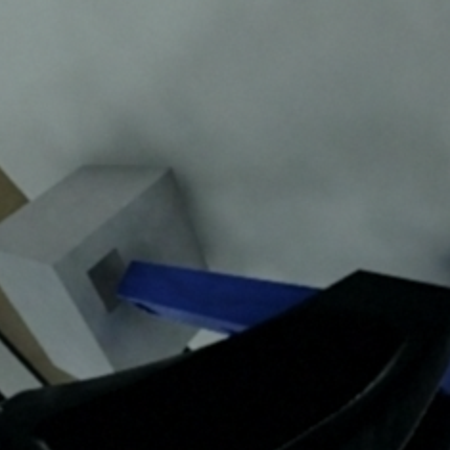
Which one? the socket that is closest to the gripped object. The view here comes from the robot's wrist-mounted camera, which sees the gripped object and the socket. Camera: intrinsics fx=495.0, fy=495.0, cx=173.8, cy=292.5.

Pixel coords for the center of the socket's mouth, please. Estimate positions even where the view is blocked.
(112, 281)
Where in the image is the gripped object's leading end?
(140, 287)
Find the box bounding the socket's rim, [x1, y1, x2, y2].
[86, 246, 136, 314]
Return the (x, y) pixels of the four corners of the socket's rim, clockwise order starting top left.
(86, 272), (115, 246), (136, 288), (109, 314)
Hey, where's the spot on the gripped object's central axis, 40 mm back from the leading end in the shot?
(234, 307)
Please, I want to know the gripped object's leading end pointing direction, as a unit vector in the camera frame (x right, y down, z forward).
[-0.65, -0.14, 0.75]
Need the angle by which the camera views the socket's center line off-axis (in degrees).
41°
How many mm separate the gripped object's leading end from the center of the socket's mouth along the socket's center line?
3.8 mm
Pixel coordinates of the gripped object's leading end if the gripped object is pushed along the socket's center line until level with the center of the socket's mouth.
(132, 285)
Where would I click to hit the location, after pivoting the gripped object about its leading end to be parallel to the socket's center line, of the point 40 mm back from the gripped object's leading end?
(242, 315)
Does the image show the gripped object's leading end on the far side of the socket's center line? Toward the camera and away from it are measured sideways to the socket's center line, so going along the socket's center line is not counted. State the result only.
yes
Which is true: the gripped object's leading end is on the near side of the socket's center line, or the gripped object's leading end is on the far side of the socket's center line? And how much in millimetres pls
far side, 8.7 mm
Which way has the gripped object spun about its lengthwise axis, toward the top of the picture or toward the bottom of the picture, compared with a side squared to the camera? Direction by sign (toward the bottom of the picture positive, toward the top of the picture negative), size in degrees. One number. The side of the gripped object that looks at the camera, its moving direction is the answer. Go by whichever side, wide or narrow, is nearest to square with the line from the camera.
-16
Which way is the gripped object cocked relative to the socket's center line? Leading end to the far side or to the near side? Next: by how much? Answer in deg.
far side, 6°
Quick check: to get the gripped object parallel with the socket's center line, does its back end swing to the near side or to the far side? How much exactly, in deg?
far side, 6°
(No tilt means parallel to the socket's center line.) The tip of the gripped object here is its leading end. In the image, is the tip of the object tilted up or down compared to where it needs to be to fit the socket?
down
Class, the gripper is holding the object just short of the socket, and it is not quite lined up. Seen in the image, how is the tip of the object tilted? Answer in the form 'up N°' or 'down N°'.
down 2°
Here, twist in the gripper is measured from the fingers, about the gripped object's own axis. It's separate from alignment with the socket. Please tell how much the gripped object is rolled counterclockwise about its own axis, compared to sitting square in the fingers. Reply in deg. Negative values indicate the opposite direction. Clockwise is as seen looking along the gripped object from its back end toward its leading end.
27
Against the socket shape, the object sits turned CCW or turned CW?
CCW
